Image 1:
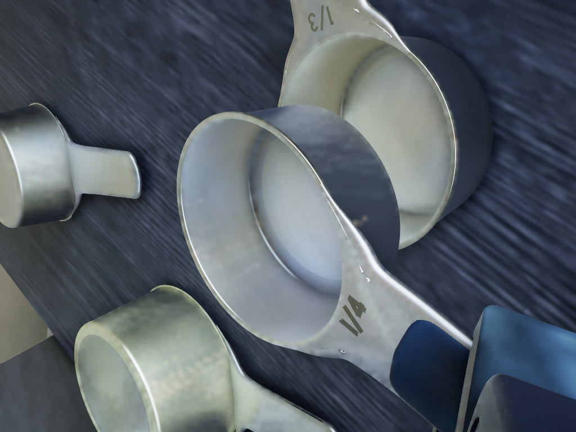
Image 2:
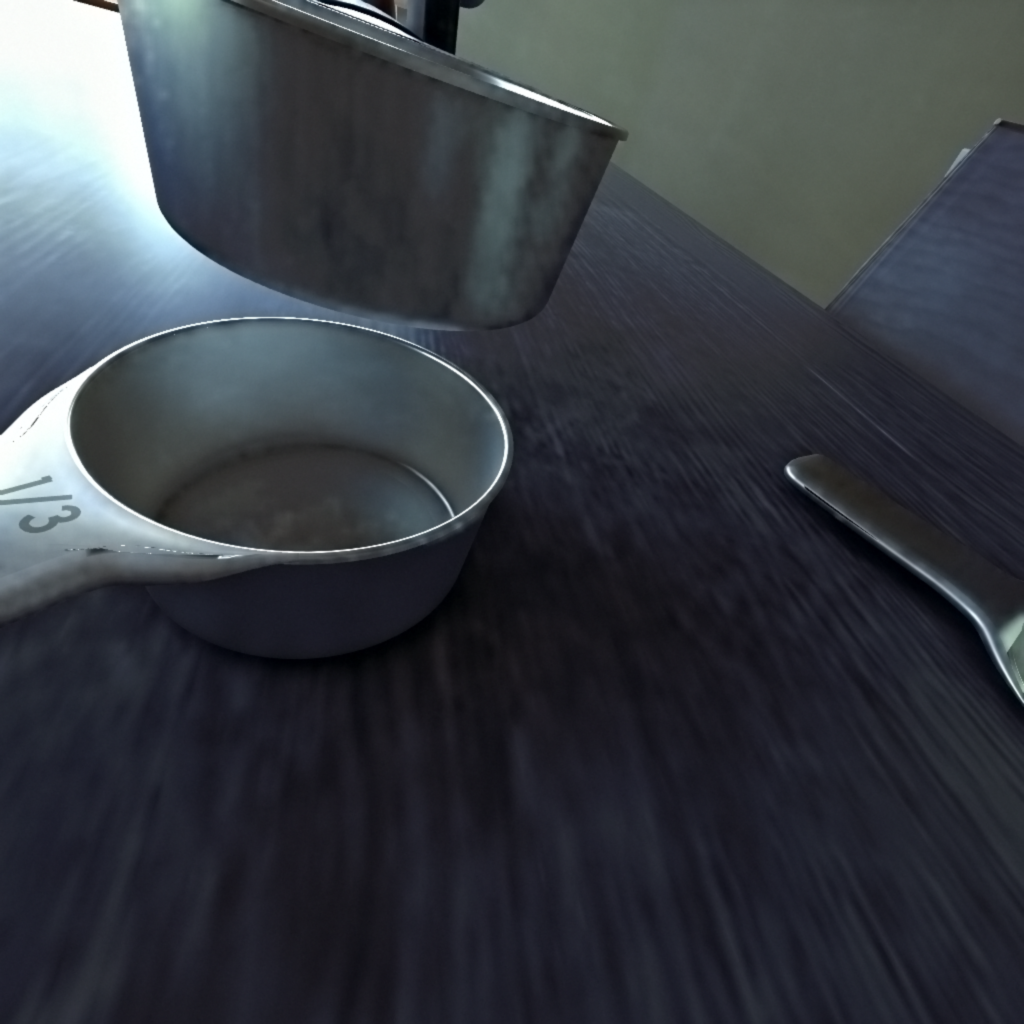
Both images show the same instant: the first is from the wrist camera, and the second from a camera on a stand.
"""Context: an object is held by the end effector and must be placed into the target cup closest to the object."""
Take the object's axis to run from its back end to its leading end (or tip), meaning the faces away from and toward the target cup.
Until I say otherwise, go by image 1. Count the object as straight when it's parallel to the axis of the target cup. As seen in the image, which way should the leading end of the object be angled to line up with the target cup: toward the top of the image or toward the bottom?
bottom
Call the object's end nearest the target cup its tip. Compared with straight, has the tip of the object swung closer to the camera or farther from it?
closer
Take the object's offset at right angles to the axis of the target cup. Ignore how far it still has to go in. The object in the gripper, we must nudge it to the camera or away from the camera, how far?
Away from the camera, 1 mm.
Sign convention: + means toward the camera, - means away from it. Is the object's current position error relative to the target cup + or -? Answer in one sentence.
The error is +.
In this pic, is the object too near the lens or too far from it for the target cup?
Too near
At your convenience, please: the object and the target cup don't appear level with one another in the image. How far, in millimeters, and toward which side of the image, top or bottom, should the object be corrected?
Toward the top, 12 mm
